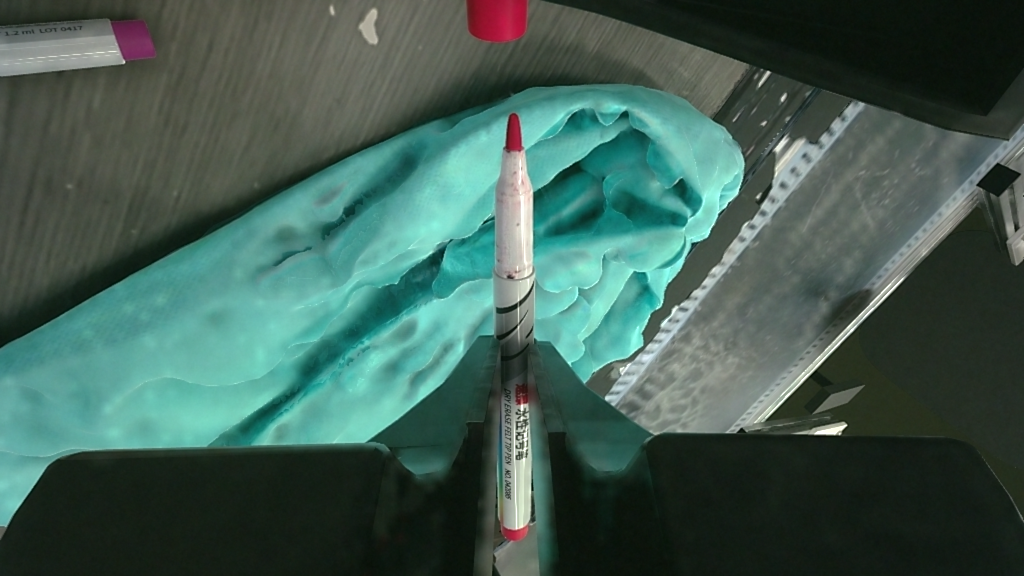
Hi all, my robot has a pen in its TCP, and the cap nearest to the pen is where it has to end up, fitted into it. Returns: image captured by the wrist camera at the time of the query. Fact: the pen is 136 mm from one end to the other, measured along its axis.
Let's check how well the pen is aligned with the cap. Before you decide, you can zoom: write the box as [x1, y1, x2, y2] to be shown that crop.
[320, 0, 670, 350]
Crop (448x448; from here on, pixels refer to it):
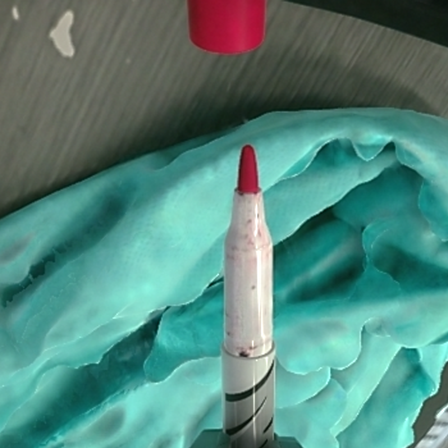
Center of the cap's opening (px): [226, 37]
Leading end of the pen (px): [247, 144]
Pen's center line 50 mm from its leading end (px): [248, 406]
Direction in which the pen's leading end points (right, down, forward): [0.00, -0.84, -0.54]
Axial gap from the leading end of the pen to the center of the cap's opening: 14.5 mm
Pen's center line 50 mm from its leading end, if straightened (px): [243, 362]
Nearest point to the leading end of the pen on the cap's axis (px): [227, 129]
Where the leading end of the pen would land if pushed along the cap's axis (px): [249, 51]
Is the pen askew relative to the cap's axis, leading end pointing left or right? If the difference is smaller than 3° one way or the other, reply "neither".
neither
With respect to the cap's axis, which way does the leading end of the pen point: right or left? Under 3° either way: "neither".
neither
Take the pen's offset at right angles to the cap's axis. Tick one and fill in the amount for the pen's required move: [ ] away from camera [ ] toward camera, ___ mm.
Away from camera, 4.3 mm
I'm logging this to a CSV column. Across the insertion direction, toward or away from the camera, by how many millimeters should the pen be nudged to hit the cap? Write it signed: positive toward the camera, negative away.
-4.3
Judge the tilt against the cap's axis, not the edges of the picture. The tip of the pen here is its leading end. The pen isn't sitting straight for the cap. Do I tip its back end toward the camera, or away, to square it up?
Away
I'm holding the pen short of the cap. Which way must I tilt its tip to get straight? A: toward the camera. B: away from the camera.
A
